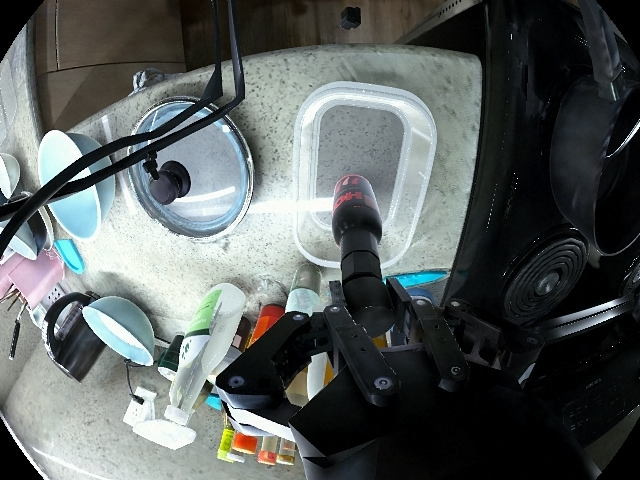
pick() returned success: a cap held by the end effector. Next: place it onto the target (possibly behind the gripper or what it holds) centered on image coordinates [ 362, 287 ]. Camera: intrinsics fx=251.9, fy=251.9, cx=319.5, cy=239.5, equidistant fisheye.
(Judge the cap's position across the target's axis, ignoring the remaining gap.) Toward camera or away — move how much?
5 mm toward the camera.

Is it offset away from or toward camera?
Away

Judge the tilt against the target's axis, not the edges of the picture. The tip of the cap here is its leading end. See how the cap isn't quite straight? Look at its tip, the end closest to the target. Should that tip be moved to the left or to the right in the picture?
Right

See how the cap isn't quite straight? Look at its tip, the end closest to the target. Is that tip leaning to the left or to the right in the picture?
Left

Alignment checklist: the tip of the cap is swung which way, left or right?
left
